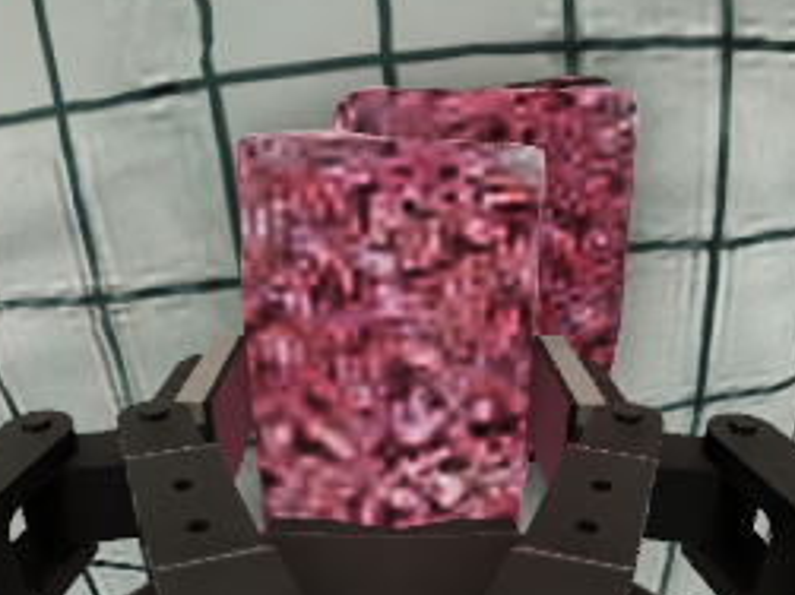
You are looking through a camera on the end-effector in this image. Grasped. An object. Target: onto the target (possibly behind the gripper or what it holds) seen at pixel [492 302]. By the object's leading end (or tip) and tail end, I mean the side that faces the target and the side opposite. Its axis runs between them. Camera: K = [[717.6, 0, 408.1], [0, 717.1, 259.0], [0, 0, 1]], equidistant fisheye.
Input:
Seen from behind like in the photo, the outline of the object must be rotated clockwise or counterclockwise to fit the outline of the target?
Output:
counterclockwise

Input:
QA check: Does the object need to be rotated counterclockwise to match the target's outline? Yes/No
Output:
Yes

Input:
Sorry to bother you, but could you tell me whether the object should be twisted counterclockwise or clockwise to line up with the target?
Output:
Counterclockwise

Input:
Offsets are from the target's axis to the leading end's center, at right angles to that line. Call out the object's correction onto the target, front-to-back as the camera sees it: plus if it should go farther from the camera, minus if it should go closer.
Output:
-7.1 mm

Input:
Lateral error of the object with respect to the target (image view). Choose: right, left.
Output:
Left

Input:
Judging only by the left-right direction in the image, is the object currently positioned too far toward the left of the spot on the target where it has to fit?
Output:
Yes

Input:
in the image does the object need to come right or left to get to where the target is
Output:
right

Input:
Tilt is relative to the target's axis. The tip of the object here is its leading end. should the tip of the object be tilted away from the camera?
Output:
no
